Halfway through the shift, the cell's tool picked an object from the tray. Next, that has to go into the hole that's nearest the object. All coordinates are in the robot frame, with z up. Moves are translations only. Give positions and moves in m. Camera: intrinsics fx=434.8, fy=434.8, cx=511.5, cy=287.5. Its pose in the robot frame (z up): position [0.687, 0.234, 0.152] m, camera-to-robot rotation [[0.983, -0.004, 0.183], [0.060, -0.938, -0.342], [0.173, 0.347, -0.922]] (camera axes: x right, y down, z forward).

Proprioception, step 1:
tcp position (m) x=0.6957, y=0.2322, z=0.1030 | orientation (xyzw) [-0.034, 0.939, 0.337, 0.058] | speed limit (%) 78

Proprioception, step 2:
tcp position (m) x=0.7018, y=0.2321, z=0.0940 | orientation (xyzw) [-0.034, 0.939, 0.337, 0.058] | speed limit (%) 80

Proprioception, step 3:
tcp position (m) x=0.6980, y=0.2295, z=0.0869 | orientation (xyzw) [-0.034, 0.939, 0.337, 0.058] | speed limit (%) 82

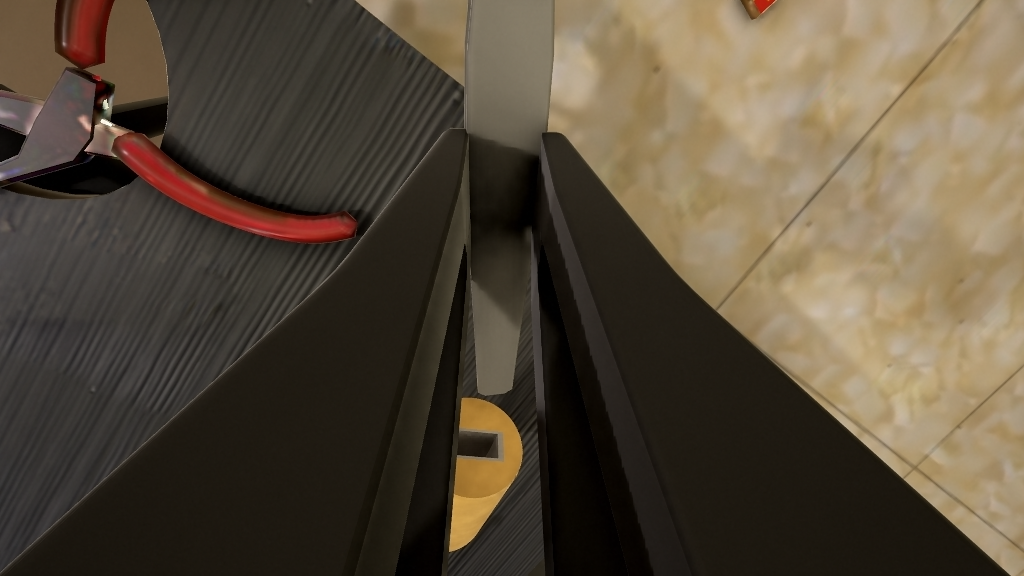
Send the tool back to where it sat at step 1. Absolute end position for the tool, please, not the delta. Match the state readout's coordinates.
x=0.6957, y=0.2322, z=0.1030
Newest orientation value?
[-0.034, 0.939, 0.337, 0.058]
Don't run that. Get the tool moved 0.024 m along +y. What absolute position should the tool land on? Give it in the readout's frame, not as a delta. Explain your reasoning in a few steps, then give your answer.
Now at x=0.6980, y=0.2295, z=0.0869
Move by x=0.0000, y=0.0240, z=0.0000
x: 0.6980 + 0.0000 = 0.6980
y: 0.2295 + 0.0240 = 0.2535
z: 0.0869 + 0.0000 = 0.0869
Final answer: x=0.6980, y=0.2535, z=0.0869
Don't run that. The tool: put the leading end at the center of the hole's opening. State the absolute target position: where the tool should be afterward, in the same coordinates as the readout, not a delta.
x=0.6942, y=0.2080, z=0.0787
